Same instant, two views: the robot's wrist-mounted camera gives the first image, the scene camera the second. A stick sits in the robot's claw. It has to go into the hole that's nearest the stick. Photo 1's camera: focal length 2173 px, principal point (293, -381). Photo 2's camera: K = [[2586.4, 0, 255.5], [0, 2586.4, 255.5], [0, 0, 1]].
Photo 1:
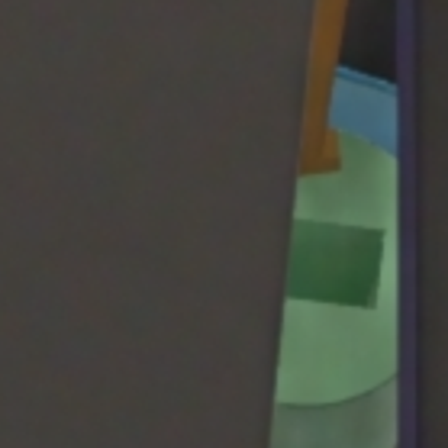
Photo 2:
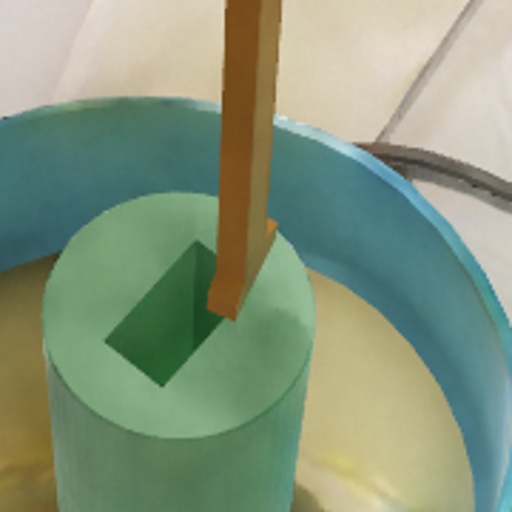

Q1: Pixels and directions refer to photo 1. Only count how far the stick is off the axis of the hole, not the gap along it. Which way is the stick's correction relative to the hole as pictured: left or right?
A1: Right

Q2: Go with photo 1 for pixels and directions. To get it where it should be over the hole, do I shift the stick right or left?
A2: right

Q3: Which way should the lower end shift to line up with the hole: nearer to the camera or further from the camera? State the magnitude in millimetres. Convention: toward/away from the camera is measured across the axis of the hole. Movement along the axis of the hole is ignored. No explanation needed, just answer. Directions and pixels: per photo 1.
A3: Nearer, 5.2 mm

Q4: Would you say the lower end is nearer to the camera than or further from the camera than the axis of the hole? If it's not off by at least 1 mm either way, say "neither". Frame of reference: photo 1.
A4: Further

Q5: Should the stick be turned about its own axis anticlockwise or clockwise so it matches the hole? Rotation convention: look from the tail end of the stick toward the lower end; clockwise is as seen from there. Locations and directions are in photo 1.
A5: Clockwise

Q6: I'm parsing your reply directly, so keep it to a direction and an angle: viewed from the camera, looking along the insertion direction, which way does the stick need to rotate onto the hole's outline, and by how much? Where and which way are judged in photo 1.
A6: clockwise 14.7°
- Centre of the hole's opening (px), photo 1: (305, 259)
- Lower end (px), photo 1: (286, 162)
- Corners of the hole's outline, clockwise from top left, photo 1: (234, 210), (385, 230), (377, 310), (223, 289)
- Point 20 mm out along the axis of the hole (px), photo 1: (316, 189)
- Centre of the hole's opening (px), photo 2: (179, 312)
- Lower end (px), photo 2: (241, 273)
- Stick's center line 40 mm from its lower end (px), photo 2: (254, 64)
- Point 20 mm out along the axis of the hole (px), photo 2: (181, 224)
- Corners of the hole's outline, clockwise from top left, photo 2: (196, 238), (256, 283), (162, 388), (101, 342)
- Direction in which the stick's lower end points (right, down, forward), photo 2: [-0.03, 0.44, 0.90]
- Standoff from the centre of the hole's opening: 11.4 mm
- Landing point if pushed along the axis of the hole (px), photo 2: (238, 322)
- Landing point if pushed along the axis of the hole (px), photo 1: (281, 203)
